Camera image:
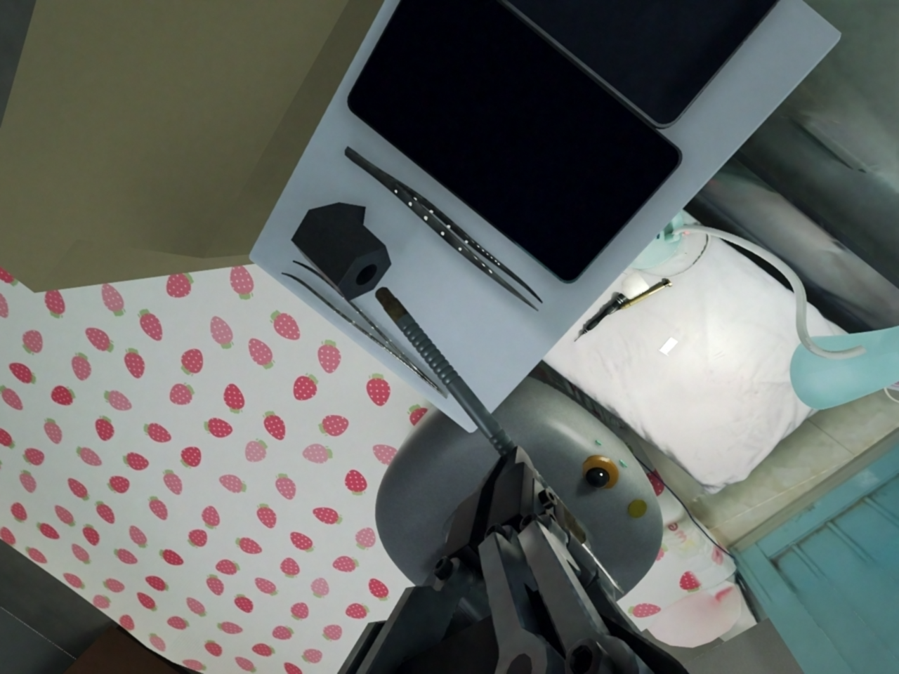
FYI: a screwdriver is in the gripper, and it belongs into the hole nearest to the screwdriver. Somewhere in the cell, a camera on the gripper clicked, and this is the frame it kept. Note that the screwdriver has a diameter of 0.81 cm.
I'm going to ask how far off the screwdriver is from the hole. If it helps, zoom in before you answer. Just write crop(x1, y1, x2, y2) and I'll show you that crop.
crop(300, 220, 410, 330)
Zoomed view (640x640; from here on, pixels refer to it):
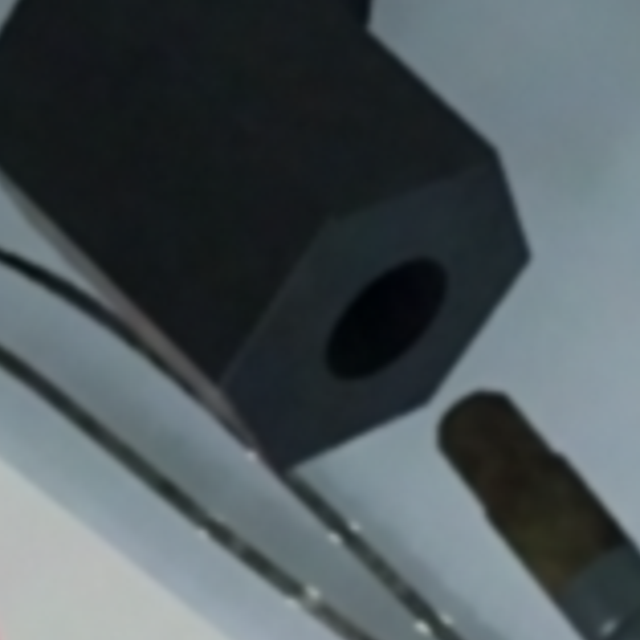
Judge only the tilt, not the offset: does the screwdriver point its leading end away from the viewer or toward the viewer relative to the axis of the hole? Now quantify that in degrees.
3° toward
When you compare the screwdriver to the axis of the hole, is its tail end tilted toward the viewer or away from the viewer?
Away
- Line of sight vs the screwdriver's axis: 68°
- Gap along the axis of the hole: 14 mm
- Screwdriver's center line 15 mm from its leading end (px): (574, 549)
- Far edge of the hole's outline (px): (413, 345)
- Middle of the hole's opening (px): (387, 320)
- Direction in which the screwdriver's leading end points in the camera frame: [-0.63, -0.76, 0.16]
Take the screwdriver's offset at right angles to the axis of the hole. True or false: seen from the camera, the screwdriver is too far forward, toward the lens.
True
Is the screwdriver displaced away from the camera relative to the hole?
No
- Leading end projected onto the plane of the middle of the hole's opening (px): (352, 302)
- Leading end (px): (464, 411)
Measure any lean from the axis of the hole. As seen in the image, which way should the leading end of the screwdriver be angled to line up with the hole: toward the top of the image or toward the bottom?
bottom
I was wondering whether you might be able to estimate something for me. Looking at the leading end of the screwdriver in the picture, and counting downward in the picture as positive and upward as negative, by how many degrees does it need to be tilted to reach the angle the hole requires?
+7°
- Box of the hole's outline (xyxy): [325, 257, 446, 380]
